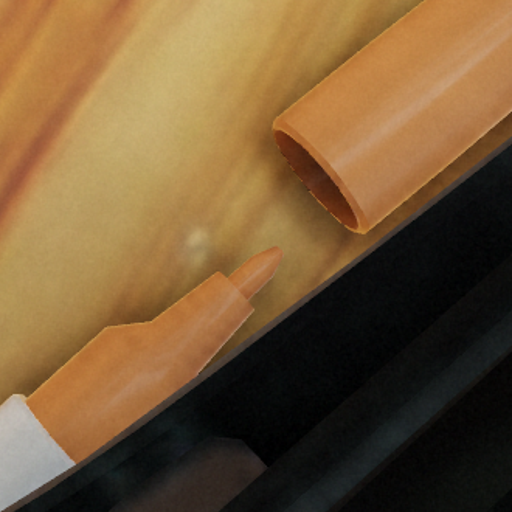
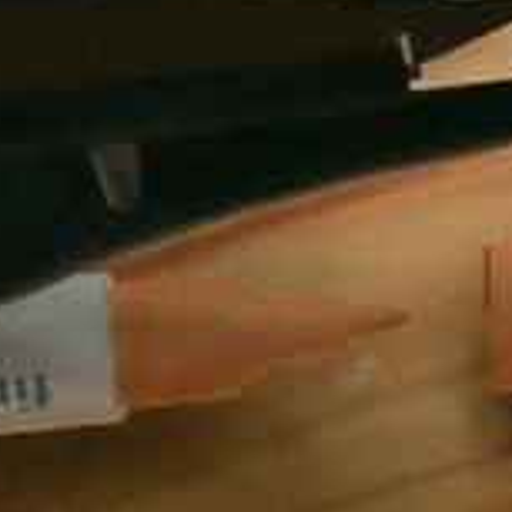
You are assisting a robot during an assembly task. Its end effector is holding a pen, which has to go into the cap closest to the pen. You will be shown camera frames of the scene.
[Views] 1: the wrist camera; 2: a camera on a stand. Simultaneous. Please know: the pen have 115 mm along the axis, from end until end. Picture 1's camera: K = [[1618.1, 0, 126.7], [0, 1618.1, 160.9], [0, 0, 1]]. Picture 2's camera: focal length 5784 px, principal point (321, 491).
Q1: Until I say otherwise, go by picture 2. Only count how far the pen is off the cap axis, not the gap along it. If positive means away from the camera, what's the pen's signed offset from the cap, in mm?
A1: -3 mm
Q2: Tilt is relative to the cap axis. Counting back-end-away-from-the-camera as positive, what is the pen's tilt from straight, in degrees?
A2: -2 degrees
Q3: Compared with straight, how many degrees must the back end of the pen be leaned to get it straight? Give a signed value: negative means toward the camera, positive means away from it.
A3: +2°
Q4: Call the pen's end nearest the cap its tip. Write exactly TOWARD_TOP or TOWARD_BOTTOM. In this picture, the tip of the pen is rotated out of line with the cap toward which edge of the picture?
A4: TOWARD_TOP
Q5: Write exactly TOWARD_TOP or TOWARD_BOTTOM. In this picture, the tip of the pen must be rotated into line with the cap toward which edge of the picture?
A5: TOWARD_BOTTOM
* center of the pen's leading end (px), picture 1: (280, 249)
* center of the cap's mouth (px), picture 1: (316, 179)
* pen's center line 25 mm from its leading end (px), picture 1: (57, 454)
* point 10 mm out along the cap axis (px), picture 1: (225, 253)
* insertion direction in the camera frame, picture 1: [0.78, -0.62, 0.11]
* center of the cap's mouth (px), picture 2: (489, 316)
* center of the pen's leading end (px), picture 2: (407, 315)
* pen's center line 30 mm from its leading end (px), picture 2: (44, 353)
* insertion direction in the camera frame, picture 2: [1.00, -0.03, -0.08]
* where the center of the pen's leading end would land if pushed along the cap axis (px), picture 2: (486, 312)
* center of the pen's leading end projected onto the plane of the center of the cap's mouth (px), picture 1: (339, 201)
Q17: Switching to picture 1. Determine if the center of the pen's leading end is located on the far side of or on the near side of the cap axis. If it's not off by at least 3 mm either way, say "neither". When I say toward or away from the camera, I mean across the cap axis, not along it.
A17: neither
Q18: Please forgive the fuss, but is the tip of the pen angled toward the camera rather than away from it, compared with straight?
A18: Yes
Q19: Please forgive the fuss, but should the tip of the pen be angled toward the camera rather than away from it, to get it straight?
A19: No
